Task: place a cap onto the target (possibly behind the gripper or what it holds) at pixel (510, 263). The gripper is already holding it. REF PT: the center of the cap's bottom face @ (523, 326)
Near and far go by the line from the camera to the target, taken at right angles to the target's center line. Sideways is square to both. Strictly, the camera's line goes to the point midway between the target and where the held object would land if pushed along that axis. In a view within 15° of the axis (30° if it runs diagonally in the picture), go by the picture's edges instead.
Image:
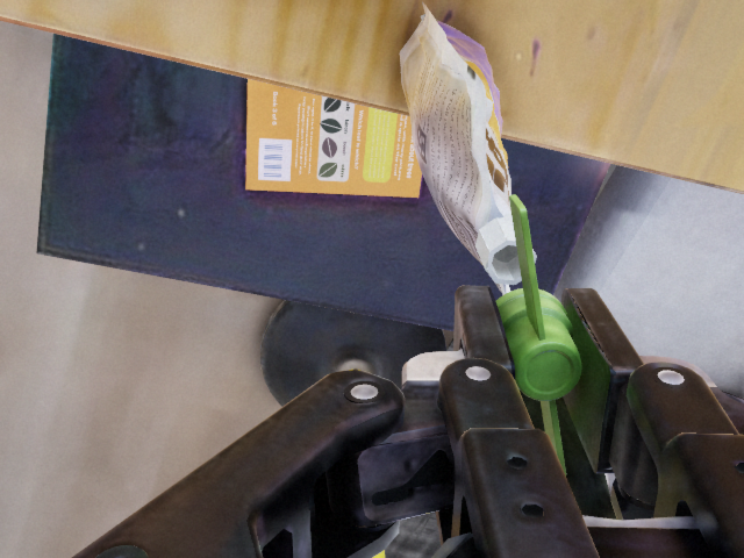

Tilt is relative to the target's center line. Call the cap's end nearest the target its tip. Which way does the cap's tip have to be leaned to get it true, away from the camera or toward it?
Toward
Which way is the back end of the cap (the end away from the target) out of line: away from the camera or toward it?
Toward it
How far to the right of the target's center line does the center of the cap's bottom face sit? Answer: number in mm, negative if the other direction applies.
-3
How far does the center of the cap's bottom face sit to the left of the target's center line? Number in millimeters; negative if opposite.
3
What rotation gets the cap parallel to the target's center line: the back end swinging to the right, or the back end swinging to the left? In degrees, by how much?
3° left
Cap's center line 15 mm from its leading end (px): (543, 360)
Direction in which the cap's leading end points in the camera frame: [-0.07, -0.39, 0.92]
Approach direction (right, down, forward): [-0.08, -0.50, 0.86]
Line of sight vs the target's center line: 32°
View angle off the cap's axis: 30°
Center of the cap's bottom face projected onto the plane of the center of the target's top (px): (498, 268)
